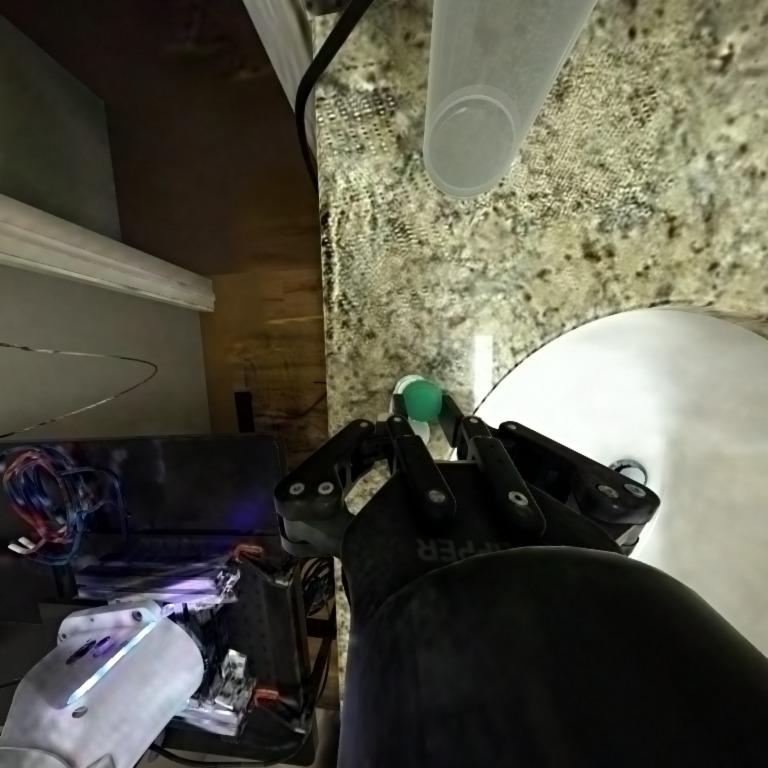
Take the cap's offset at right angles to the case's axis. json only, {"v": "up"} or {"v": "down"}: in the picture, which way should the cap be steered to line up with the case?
{"v": "up"}

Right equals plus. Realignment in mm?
-5.8 mm
